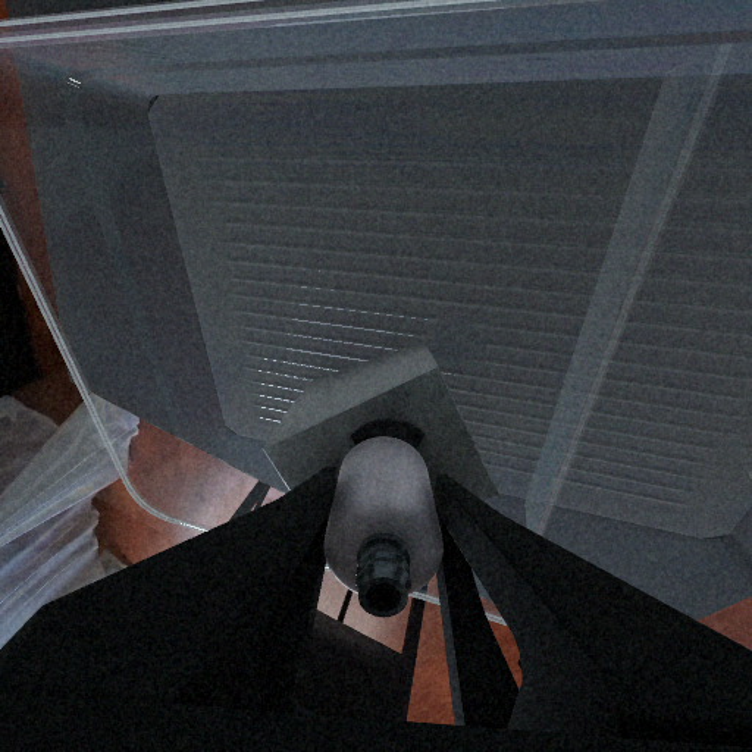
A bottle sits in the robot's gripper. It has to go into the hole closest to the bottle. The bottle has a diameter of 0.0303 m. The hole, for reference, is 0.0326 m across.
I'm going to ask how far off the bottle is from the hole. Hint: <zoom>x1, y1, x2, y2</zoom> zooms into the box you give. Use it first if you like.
<zoom>310, 360, 590, 640</zoom>
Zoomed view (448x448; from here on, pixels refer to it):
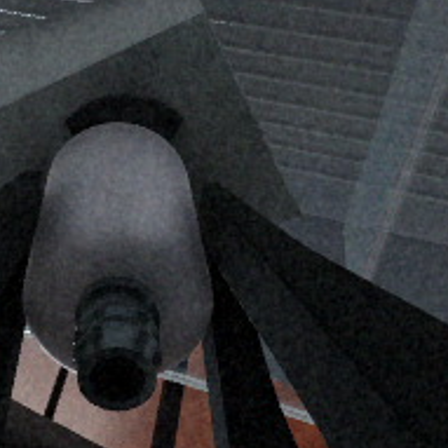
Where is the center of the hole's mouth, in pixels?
(125, 162)
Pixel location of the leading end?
(117, 183)
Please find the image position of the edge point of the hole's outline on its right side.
(200, 161)
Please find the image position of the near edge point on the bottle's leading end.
(116, 120)
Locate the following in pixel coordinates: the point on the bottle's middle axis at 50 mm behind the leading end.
(117, 376)
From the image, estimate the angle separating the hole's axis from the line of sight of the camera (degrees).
29.1°
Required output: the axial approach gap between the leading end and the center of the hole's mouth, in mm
1.2 mm
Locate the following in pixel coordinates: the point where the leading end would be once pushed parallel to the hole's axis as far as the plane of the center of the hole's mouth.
(117, 180)
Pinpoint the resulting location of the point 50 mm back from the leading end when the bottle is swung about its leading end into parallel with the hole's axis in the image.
(120, 379)
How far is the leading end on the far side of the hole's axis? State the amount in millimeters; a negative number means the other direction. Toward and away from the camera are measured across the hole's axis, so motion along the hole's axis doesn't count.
4.3
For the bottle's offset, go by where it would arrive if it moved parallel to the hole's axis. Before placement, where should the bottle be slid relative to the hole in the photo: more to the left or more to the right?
It should be slid more to the right.
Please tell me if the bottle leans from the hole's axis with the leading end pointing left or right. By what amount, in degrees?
right, 0.5°
